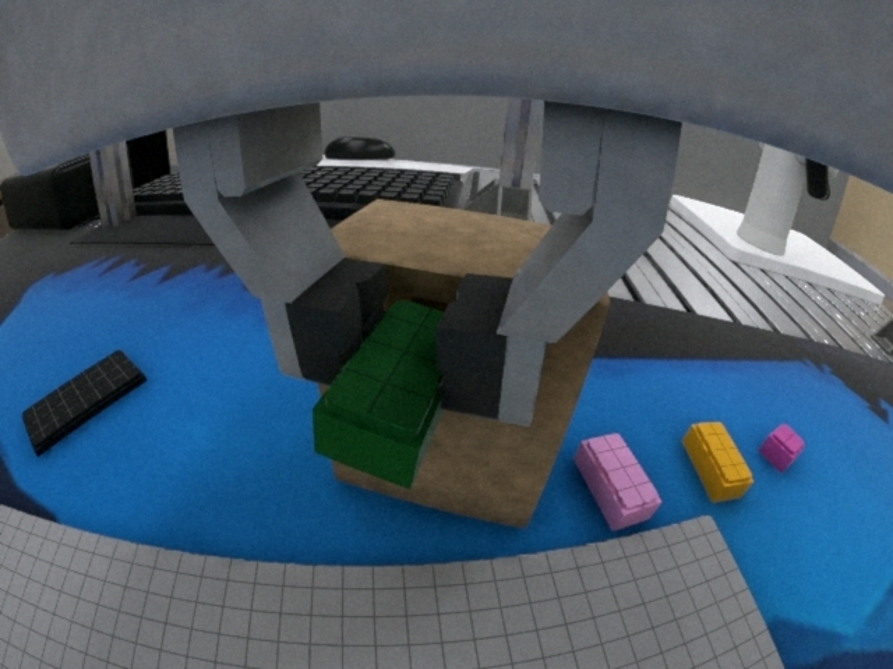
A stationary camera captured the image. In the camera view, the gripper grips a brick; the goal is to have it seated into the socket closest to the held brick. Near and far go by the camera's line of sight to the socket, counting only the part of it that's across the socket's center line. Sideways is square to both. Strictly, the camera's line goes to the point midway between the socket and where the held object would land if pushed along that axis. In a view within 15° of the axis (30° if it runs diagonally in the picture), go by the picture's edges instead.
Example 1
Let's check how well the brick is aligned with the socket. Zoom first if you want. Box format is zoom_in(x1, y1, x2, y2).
zoom_in(250, 210, 560, 520)
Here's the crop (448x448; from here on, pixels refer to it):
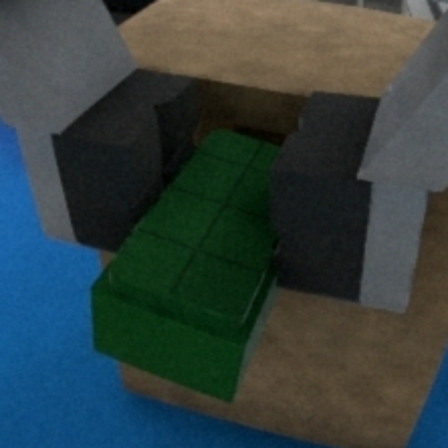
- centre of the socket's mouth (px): (255, 174)
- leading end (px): (259, 172)
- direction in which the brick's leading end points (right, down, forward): [0.26, -0.52, 0.81]
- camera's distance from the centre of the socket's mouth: 8.5 cm
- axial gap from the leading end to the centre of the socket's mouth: 3.2 mm
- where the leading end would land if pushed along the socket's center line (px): (266, 160)
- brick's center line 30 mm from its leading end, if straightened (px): (173, 331)

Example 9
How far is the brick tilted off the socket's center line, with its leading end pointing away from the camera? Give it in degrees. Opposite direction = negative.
0

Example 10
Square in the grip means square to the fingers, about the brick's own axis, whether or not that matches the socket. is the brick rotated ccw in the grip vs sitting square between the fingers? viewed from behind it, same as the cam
no

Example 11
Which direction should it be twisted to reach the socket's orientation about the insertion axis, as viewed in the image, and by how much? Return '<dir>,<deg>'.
counterclockwise,7

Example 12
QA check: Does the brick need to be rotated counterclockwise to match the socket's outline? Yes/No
Yes

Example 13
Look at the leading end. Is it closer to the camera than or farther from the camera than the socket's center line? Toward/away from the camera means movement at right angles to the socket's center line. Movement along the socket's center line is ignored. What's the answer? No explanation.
closer

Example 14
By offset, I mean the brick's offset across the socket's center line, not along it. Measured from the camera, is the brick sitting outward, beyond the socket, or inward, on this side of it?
Inward
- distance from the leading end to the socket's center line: 3.1 mm
